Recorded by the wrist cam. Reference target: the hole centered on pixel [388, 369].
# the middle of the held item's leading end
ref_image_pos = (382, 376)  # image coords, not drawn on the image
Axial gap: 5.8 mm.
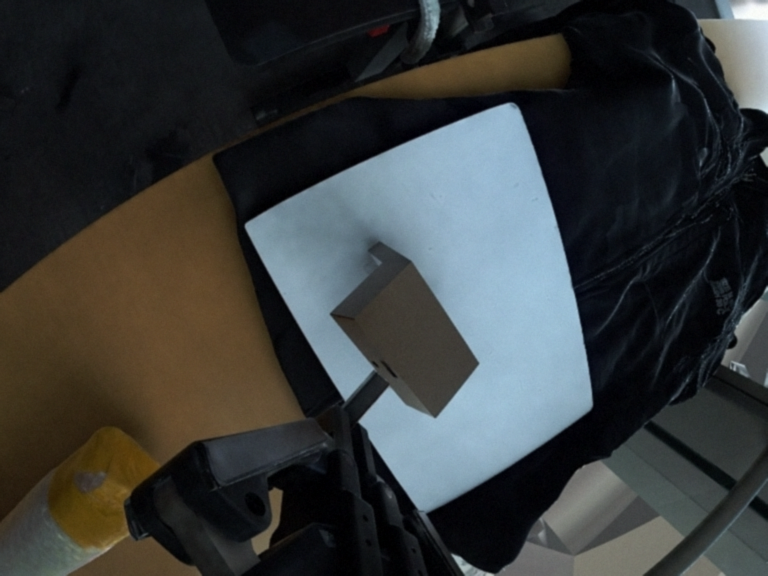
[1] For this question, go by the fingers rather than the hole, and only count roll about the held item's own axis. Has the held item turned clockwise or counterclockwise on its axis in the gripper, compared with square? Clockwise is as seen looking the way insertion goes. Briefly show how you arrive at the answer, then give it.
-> Across its leading end, its midline runs from (374, 369) to (391, 383)
Square in the fingers, that would run from (375, 369) to (389, 383)
So it's rolled about 27° counterclockwise
So: counterclockwise
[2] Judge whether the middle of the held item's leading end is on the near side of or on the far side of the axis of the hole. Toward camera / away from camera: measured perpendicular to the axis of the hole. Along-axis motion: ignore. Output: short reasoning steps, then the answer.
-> Leading end at (382, 376), hole at (388, 369)
Gap along the axis ≈ 5.8 mm
Pushed straight in, it lands at (390, 367)
Its miss has a component of 2.4 px to the near side
Scale that way ≈ 0.5 px/mm
Offset = 2.4 / 0.5 = 4.8 mm
So: near side
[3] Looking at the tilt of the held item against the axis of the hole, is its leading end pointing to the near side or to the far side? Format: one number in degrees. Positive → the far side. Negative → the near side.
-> 0
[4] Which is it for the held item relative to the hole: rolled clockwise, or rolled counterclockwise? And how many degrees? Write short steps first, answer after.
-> Across its leading end, its midline runs from (374, 369) to (391, 383)
Matched to the hole, that would run from (376, 369) to (388, 383)
So it's rolled about 32° counterclockwise
So: 32 degrees counterclockwise
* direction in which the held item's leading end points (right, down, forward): [0.63, -0.67, 0.39]
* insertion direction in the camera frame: [0.65, -0.66, 0.38]
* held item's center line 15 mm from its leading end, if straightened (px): (361, 399)
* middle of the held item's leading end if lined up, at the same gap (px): (380, 377)
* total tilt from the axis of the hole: 2 degrees
